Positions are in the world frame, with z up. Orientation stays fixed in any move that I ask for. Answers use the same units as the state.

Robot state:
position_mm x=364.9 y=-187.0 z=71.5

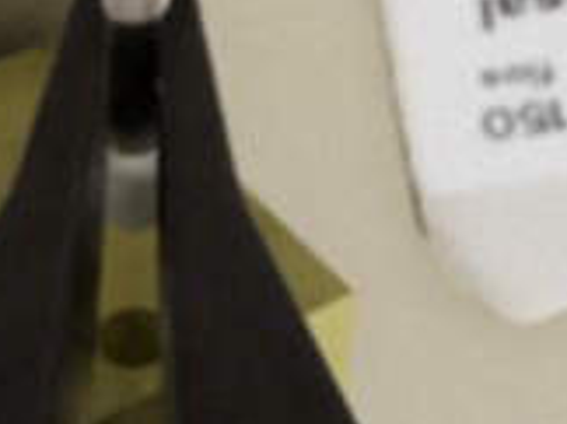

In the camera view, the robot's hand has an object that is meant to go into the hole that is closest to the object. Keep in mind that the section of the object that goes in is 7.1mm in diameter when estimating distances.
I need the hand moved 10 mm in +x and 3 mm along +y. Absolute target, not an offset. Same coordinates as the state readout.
x=374.9 y=-184.0 z=71.5
